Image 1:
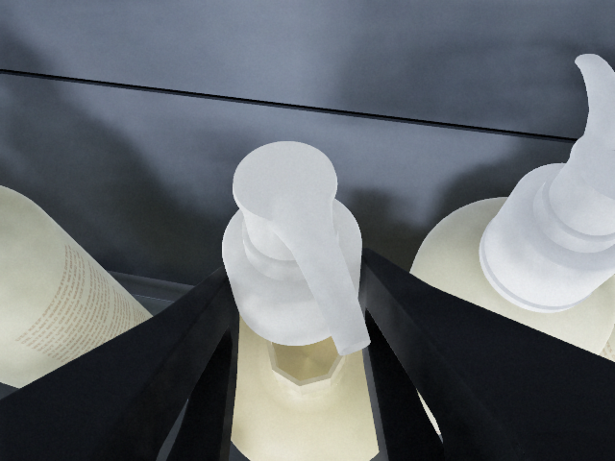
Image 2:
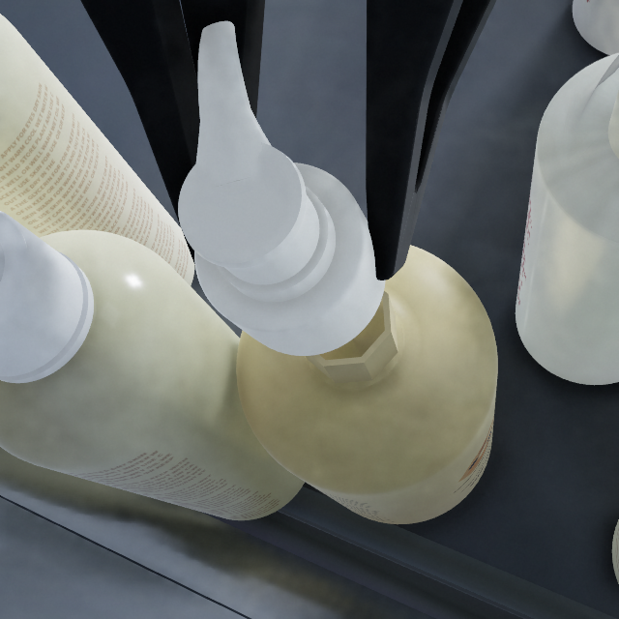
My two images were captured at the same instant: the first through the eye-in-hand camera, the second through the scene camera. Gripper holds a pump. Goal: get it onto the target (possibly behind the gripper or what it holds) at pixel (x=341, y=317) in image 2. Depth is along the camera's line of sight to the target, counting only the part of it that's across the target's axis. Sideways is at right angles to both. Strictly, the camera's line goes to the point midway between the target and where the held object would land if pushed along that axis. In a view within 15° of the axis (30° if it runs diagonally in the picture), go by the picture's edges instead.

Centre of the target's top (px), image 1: [305, 344]
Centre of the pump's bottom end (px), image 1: [296, 286]
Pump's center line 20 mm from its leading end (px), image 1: [291, 240]
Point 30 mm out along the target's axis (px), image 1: [299, 313]
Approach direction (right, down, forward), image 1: [0.04, 0.46, 0.89]
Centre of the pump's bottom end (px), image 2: [306, 277]
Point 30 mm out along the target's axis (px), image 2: [316, 267]
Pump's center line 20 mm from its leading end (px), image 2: [277, 244]
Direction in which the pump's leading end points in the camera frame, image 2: [0.23, 0.22, 0.95]
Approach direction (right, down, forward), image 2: [0.20, 0.34, 0.92]
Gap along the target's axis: 3.65 cm
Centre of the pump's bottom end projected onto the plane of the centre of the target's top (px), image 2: [339, 337]
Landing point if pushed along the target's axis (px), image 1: [304, 329]
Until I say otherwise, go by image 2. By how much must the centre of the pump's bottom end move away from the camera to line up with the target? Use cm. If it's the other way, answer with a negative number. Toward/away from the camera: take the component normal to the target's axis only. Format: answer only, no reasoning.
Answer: 0.39
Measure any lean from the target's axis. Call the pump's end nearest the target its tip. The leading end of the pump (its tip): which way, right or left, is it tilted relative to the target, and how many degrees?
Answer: Right, 4°
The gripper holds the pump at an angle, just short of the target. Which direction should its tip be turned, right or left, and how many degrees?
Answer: Left, 4 degrees
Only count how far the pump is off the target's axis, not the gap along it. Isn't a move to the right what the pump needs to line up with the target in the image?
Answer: Yes
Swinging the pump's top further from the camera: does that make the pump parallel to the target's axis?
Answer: Yes
